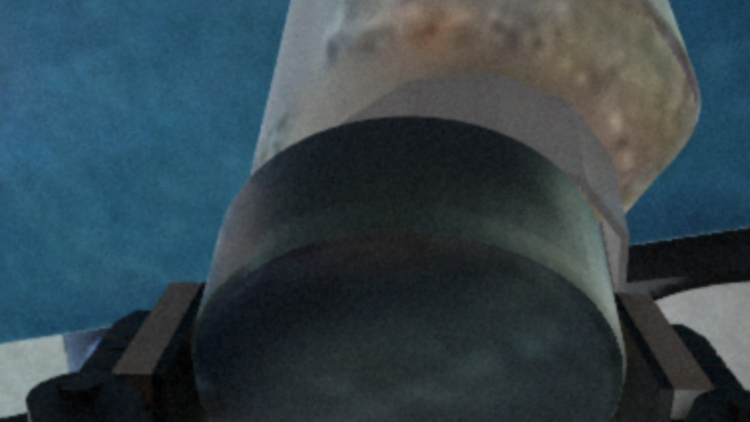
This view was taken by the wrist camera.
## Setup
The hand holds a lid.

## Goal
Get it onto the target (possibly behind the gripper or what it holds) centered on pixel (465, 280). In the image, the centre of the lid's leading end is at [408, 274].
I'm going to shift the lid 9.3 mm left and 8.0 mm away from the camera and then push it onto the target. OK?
Not yet. That move goes the wrong way. Shift the lid 9.3 mm right and 8.0 mm away from the camera. Then guide it straight on.
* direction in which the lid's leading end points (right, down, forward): [0.04, -0.72, 0.69]
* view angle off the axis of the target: 44 degrees
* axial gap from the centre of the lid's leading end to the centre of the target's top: 6.7 mm
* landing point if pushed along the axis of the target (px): [409, 245]
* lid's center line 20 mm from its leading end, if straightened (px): [406, 369]
